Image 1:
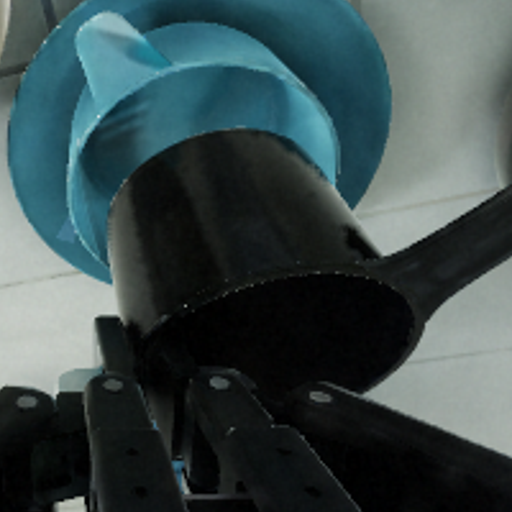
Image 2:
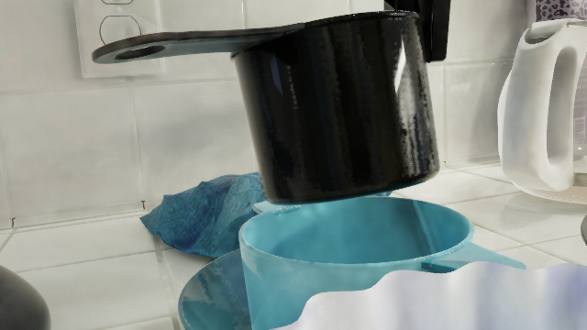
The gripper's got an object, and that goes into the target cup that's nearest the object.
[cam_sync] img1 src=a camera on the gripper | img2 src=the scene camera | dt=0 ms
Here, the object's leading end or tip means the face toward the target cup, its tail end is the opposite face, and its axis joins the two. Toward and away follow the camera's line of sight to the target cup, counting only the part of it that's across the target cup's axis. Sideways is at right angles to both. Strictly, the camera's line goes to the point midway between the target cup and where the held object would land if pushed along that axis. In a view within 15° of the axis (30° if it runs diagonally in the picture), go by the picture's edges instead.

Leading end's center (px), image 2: (352,189)
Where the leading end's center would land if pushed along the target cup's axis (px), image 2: (353,225)
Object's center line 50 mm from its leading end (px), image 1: (257,332)
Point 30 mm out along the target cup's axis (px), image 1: (217,242)
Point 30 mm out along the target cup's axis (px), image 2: (349,151)
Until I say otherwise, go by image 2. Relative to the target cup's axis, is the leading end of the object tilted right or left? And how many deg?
Right, 7 deg
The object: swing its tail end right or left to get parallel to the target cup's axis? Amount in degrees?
Right, 7 deg
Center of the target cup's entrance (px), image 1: (200,190)
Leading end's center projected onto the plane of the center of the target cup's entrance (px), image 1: (200,187)
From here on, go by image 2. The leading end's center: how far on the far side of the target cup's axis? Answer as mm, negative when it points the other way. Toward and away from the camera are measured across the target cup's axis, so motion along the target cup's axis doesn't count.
-1.2
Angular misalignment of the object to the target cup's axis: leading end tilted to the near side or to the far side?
Near side
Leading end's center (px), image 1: (208,211)
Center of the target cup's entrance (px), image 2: (352,224)
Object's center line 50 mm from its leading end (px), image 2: (330,66)
